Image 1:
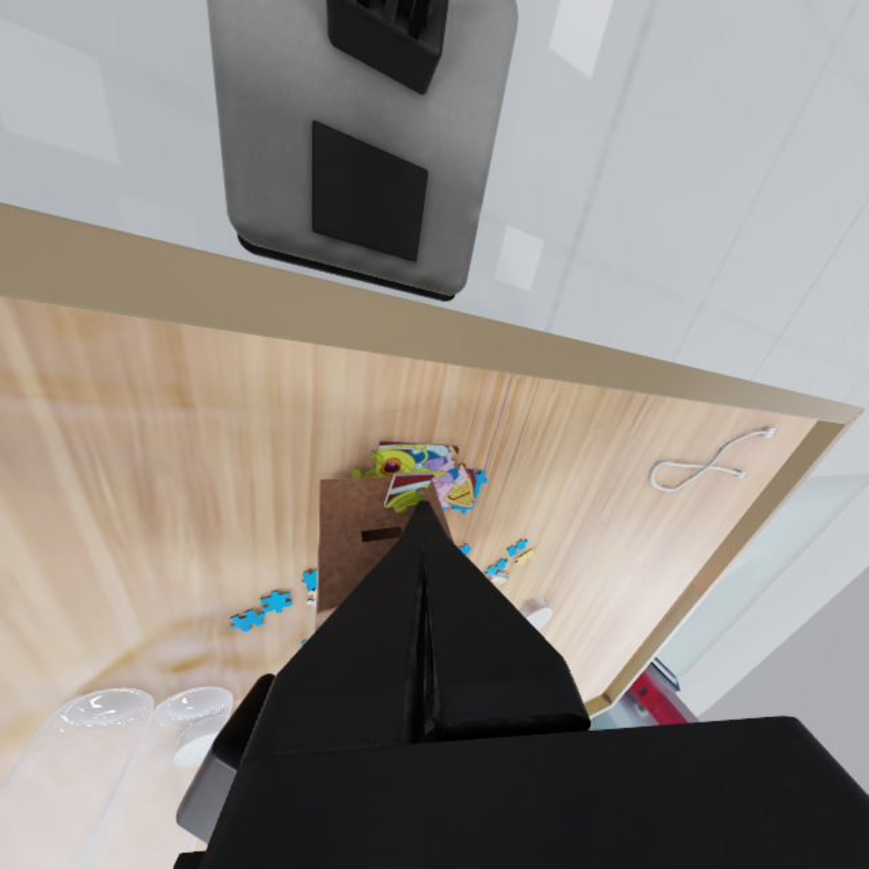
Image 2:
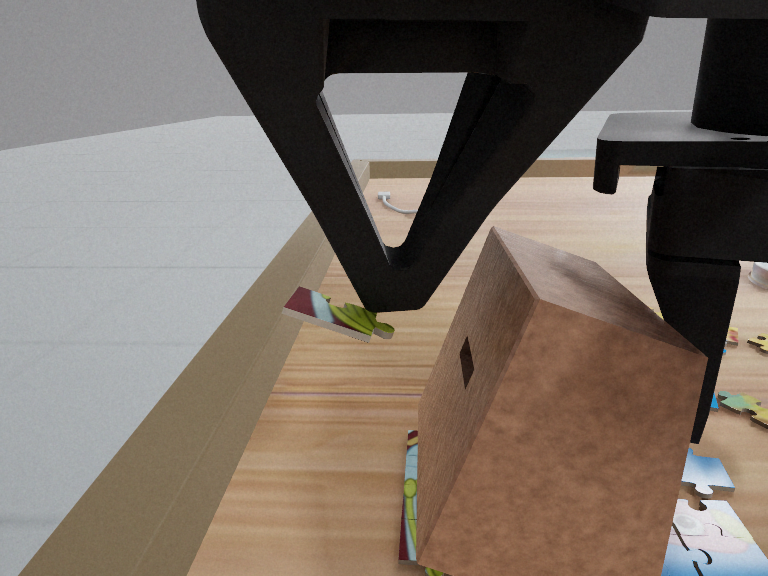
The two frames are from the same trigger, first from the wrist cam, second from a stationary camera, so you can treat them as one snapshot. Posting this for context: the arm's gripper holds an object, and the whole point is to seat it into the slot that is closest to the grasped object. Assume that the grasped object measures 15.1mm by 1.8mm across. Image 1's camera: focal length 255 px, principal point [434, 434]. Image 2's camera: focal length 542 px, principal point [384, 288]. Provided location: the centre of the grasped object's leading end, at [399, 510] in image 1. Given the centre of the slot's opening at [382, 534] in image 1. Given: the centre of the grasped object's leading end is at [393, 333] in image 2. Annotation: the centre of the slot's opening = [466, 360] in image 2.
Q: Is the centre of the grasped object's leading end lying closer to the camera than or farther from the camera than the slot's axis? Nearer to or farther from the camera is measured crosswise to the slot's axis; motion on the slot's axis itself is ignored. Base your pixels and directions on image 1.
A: Farther
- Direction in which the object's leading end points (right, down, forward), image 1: [-0.31, 0.73, 0.61]

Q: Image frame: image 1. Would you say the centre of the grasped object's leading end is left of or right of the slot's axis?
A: Right

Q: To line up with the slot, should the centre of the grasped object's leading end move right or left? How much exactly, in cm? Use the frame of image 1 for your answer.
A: 0.3 cm left
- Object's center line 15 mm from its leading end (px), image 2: [332, 313]
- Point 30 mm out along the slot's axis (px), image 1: [396, 497]
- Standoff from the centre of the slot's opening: 1.7 cm
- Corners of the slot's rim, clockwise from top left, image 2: [467, 334], [474, 369], [465, 390], [459, 353]
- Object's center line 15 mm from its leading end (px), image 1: [408, 489]
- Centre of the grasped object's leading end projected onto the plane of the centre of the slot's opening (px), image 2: [462, 357]
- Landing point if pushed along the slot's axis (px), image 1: [391, 530]
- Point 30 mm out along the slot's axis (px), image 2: [339, 317]

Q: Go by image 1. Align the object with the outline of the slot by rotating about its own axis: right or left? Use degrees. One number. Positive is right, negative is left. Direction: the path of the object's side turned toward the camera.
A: 0
